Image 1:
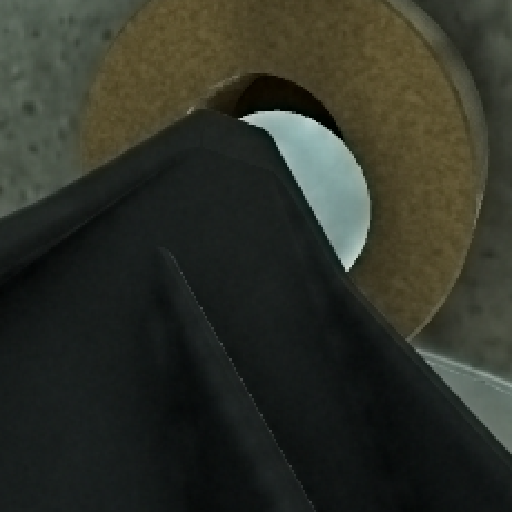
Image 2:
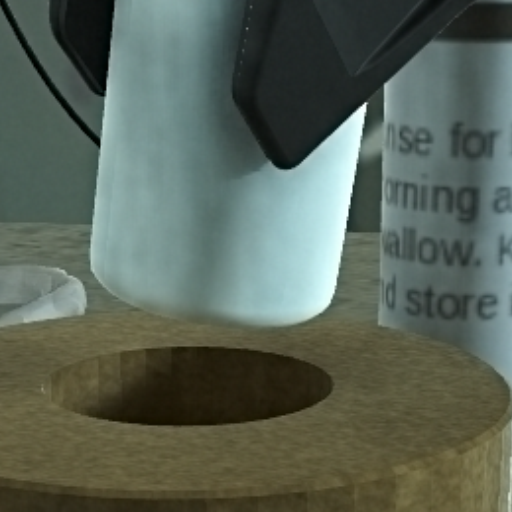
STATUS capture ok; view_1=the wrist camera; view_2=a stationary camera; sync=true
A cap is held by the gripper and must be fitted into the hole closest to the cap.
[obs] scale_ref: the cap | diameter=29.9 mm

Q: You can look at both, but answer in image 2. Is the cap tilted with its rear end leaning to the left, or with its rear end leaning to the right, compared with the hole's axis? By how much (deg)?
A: 8.0 degrees right
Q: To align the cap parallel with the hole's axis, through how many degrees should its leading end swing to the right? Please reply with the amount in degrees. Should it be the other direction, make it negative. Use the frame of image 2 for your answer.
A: 8.0
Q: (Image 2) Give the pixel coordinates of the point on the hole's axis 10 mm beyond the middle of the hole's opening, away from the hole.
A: (187, 300)
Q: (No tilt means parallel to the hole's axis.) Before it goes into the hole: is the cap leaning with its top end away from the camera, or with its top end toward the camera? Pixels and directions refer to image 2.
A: toward
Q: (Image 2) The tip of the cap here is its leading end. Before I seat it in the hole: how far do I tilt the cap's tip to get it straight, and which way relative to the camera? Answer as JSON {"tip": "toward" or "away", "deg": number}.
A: {"tip": "toward", "deg": 5.8}
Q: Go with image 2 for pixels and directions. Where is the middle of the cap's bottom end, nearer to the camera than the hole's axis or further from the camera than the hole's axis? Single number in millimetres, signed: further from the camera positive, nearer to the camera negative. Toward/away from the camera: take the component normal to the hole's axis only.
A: 8.5
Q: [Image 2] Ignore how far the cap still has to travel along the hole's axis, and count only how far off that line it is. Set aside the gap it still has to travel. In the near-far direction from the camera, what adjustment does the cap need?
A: Move it nearer the camera.
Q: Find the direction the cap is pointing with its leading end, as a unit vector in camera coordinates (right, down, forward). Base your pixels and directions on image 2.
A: [-0.16, 0.89, 0.42]
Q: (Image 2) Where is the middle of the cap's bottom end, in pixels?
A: (210, 290)
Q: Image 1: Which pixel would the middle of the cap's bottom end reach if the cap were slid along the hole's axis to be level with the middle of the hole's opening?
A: (303, 181)
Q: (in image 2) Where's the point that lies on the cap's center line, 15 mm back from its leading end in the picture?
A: (227, 169)
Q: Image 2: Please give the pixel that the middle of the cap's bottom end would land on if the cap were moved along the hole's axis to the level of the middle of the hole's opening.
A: (211, 364)
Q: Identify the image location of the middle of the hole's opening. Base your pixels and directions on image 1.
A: (258, 167)
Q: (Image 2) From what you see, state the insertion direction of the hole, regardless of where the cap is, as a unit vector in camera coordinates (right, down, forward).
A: [-0.01, 0.94, 0.35]
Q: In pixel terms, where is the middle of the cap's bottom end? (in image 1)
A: (288, 193)
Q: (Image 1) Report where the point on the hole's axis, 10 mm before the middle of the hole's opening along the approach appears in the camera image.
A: (238, 178)
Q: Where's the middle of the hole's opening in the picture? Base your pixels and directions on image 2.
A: (189, 382)
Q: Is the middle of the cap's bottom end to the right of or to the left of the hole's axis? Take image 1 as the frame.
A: Right
